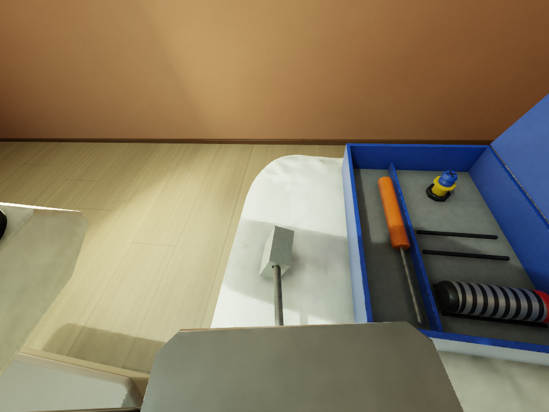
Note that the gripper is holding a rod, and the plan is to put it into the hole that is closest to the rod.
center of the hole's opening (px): (276, 267)
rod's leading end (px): (276, 265)
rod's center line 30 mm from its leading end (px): (278, 306)
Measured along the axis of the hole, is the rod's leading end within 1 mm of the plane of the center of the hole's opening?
yes
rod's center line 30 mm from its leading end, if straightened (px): (270, 305)
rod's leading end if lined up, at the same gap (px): (276, 268)
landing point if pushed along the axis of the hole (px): (276, 265)
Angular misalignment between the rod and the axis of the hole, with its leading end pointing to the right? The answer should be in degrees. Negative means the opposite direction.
-11
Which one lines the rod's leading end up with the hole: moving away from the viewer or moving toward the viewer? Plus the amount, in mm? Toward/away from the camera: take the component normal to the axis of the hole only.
Can't tell exactly from this view: probably between 1.0 mm toward and 9.0 mm away. A closer look or another angle would help.
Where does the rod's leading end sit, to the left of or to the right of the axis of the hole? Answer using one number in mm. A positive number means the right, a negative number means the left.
0.0
